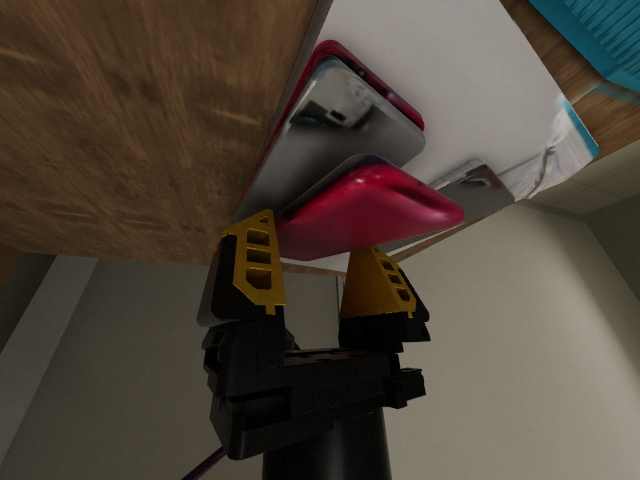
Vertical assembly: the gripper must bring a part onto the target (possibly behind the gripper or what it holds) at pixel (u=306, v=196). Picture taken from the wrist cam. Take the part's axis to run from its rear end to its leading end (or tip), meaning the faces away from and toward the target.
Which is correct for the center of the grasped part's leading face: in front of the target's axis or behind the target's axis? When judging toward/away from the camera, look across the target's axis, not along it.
behind

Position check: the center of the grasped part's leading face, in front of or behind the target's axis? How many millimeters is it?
behind, 11 mm

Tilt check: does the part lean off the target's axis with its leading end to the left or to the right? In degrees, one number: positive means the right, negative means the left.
5

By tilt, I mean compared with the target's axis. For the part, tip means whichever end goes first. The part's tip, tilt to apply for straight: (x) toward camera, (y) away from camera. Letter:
y

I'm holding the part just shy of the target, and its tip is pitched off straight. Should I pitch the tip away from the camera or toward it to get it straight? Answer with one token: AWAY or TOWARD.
AWAY

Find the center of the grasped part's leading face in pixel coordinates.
(319, 229)

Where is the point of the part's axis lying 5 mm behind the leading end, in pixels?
(319, 236)

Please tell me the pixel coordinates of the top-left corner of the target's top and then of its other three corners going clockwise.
(324, 57), (432, 145), (300, 244), (230, 227)

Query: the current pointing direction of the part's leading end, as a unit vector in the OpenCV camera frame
[0.07, -0.96, 0.28]

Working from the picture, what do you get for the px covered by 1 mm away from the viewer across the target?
0.9

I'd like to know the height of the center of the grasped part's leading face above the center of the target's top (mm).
19 mm

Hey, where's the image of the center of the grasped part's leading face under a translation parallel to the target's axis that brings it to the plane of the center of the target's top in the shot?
(319, 206)

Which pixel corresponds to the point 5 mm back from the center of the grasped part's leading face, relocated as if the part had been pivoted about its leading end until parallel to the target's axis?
(319, 235)
